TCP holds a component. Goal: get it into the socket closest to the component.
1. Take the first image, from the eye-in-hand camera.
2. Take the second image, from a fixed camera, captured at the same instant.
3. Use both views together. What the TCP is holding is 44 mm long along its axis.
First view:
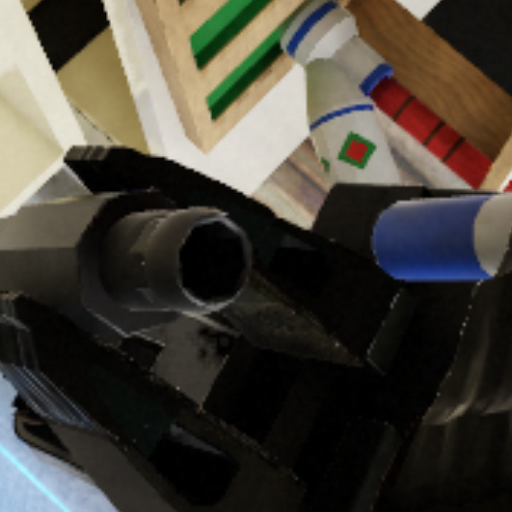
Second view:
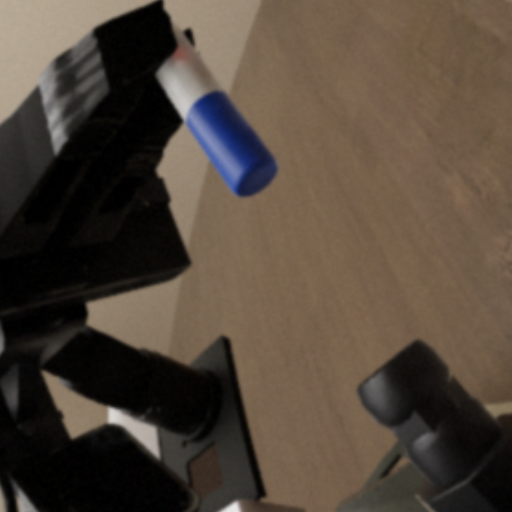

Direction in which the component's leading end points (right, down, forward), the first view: [-0.68, 0.14, 0.72]
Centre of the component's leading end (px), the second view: [258, 181]
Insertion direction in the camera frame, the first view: [-0.70, 0.14, 0.70]
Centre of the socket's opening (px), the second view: [387, 363]
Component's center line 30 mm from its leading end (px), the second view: [176, 64]
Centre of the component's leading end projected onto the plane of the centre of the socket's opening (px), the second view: [395, 356]
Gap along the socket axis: 34.9 mm
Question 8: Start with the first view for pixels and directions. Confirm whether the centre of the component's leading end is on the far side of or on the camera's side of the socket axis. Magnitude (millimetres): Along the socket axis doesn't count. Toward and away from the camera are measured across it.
Far side, 2.0 mm
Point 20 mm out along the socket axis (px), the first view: [304, 257]
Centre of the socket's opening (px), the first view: [214, 259]
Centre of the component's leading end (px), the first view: [397, 240]
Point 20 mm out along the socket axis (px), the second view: [306, 262]
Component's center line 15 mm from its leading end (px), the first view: [490, 237]
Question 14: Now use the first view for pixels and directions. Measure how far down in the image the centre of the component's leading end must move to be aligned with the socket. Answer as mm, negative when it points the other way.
1.7
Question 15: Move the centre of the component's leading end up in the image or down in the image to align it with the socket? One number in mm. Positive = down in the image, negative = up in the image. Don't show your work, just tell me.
1.7
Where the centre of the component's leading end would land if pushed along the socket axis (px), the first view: [227, 246]
